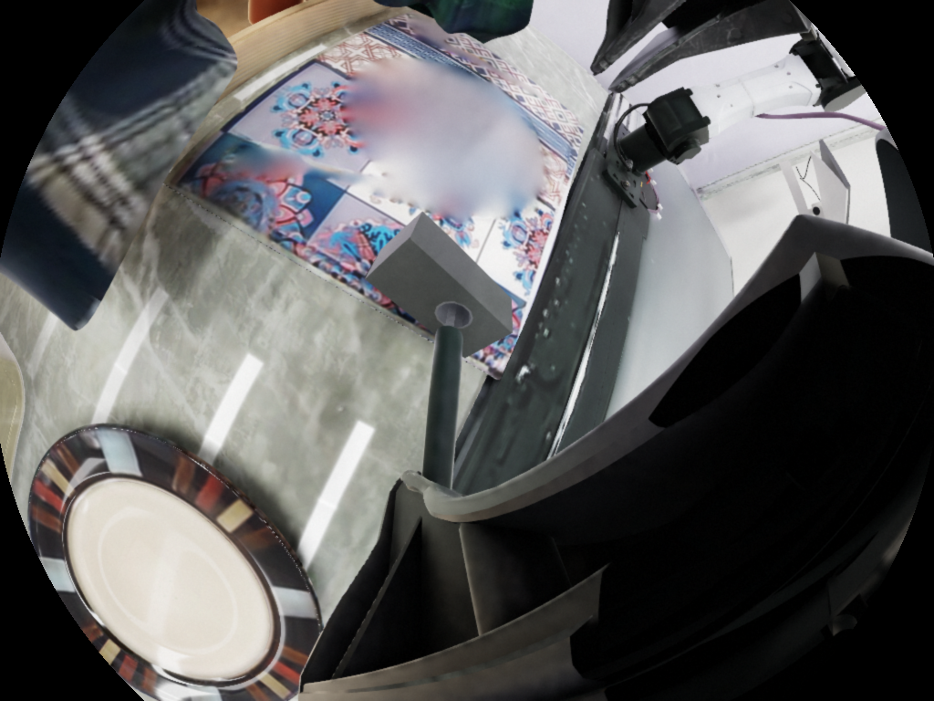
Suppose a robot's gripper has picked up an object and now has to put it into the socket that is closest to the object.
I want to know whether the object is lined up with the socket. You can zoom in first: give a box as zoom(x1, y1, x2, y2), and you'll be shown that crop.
zoom(380, 240, 550, 410)
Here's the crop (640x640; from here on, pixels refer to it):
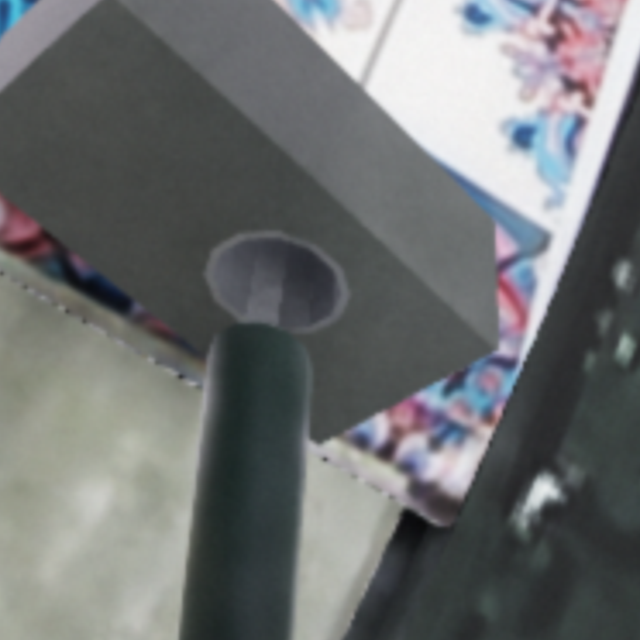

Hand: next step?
Swing the object's tail end 2° left and 8° farther from the camera, pivoting on its leading end. Then guide it straight in.
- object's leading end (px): (262, 344)
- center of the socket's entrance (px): (277, 284)
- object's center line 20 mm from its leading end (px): (252, 450)
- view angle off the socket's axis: 42°
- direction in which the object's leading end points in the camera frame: [0.02, -0.65, 0.76]
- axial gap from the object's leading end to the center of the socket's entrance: 12.2 mm
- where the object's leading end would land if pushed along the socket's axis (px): (272, 281)
